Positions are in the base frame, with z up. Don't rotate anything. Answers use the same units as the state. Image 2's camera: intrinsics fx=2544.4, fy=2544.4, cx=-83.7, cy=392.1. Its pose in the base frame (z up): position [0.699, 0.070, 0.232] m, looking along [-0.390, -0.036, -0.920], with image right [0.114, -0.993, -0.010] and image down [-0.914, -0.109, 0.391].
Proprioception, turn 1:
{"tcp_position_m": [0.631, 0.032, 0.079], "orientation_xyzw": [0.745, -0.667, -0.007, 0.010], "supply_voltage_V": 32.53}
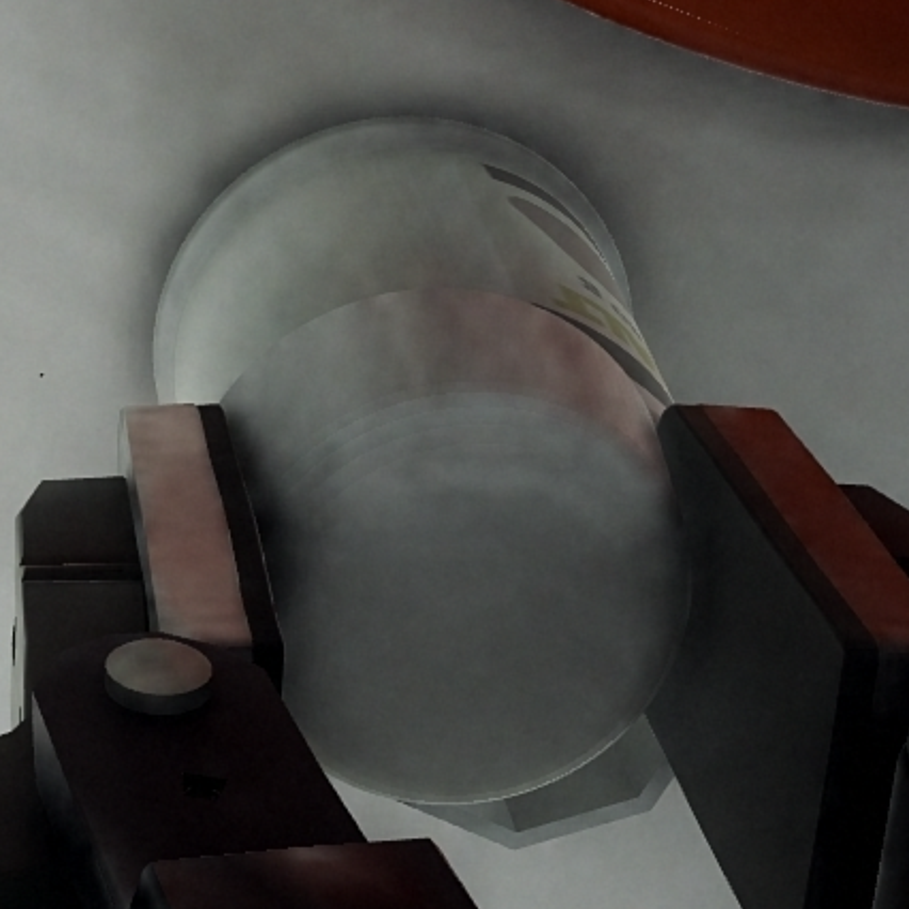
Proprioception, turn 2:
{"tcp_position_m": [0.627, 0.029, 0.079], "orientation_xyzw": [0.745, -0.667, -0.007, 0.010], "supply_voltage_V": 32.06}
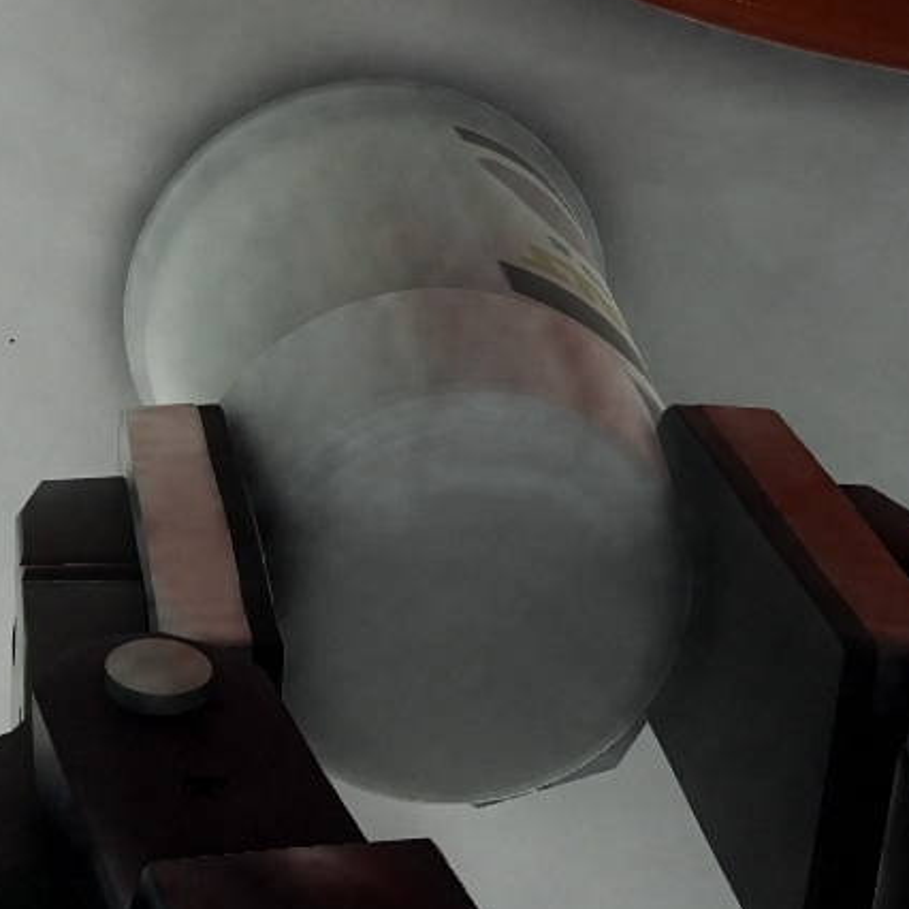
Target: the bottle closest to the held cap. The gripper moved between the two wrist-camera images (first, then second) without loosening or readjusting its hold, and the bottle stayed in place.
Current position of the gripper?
[0.627, 0.029, 0.079]
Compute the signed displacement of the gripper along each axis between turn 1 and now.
[-0.004, -0.003, 0.000]
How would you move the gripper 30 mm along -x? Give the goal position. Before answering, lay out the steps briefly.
Now at [0.627, 0.029, 0.079]
Move by [-0.030, 0.000, 0.000]
x: 0.627 - 0.030 = 0.597
y: 0.029 + 0.000 = 0.029
z: 0.079 + 0.000 = 0.079
=> [0.597, 0.029, 0.079]
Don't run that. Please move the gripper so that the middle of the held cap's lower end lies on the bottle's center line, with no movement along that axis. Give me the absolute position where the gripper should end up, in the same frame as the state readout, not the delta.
[0.615, 0.020, 0.079]
